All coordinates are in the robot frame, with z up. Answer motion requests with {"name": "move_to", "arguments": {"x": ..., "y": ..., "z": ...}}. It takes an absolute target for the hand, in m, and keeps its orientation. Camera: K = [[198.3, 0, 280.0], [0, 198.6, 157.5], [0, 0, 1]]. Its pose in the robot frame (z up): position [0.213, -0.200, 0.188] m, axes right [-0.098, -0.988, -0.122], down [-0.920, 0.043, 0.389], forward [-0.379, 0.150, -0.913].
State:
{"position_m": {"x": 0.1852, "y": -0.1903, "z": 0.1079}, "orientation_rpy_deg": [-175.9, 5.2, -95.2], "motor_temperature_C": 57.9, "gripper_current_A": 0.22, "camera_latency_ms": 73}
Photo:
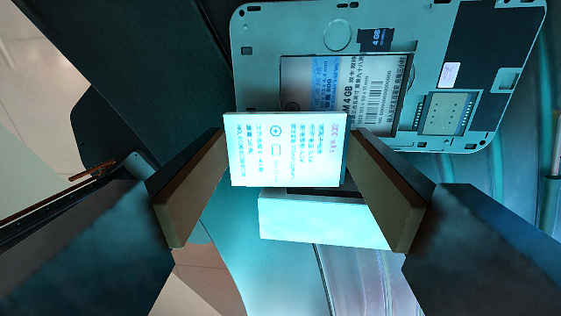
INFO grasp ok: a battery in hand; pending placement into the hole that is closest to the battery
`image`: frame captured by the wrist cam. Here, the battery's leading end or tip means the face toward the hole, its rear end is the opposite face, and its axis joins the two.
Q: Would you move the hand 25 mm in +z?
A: {"name": "move_to", "arguments": {"x": 0.1852, "y": -0.1903, "z": 0.1329}}

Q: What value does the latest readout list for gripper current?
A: 0.22 A
